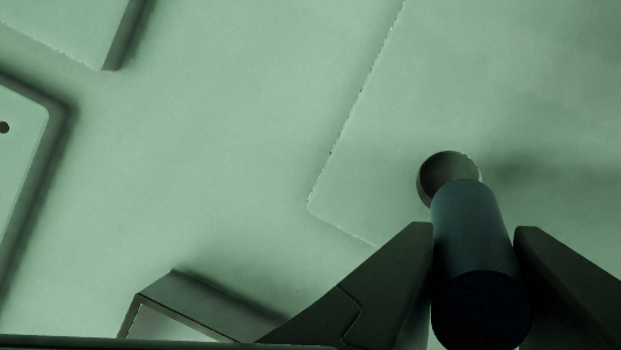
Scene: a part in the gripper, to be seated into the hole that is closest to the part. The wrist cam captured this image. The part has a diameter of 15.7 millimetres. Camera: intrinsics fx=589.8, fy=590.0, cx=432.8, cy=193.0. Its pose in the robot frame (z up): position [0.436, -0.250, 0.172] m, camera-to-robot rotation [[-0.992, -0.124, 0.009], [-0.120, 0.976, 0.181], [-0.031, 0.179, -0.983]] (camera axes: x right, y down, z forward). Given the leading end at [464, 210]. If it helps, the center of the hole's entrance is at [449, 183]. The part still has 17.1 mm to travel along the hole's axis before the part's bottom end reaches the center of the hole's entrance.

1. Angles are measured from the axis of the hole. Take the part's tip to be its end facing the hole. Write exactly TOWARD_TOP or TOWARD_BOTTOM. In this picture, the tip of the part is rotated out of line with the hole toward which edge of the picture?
TOWARD_TOP
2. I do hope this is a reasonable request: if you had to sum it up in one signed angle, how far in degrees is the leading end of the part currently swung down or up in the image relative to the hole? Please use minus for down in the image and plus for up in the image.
+7.7°
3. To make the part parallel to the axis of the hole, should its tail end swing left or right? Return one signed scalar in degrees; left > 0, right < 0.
2.1
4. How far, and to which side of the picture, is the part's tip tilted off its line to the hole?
2.1° to the left
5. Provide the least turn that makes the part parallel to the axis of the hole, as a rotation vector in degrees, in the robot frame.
[7, 3, 0]
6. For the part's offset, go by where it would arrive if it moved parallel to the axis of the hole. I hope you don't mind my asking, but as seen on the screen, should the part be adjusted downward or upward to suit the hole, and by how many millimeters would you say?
Upward, 3.5 mm
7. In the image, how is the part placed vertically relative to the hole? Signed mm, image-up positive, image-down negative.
-3.5 mm
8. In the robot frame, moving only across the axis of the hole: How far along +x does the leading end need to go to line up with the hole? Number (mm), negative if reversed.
4.0
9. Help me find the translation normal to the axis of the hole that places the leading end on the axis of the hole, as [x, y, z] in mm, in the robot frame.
[4.0, -3.1, 0.0]
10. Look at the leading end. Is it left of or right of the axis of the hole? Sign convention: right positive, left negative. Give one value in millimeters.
3.6
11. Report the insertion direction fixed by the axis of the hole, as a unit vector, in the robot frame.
[0.00, 0.00, -1.00]
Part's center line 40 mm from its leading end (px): [477, 290]
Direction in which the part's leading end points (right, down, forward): [-0.01, -0.31, 0.95]
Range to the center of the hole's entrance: 15.3 cm
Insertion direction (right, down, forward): [0.03, -0.18, 0.98]
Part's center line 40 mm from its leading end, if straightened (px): [469, 260]
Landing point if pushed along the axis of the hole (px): [462, 196]
